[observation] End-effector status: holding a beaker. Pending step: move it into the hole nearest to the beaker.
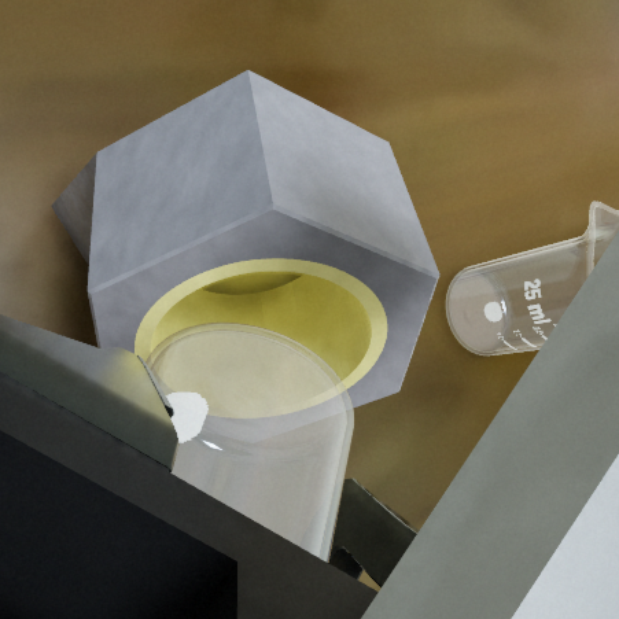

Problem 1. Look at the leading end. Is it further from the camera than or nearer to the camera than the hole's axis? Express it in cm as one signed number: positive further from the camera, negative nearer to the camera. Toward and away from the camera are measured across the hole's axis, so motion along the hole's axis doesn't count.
0.26
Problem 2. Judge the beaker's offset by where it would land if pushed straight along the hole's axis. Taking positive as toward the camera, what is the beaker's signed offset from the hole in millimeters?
-2.6 mm
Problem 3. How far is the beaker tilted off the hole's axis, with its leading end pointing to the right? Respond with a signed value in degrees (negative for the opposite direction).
20
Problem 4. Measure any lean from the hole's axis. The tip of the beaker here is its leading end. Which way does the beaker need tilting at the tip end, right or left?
Left
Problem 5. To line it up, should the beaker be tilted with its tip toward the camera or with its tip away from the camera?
Tilt it 6° with its tip toward the camera.
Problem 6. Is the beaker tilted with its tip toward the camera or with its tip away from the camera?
It's tilted 6° with its tip away from the camera.
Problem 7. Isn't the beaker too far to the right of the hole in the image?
No
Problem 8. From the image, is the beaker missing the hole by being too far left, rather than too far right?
Yes
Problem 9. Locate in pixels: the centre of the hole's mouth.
(261, 348)
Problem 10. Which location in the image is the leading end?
(250, 389)
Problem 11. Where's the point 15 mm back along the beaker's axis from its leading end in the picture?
(230, 452)
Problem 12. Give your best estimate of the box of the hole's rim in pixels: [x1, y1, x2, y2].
[150, 271, 371, 410]
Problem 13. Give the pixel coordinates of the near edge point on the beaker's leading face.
(244, 317)
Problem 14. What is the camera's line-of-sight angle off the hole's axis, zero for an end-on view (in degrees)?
52
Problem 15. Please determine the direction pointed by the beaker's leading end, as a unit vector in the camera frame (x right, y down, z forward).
[0.27, -0.68, 0.68]
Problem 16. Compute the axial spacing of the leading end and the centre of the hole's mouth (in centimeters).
0.75
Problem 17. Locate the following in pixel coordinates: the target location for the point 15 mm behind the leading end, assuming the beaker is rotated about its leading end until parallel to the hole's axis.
(259, 457)
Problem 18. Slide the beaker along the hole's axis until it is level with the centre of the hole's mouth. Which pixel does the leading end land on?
(247, 358)
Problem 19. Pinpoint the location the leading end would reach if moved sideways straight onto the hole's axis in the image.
(265, 379)
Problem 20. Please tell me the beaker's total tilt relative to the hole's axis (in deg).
21
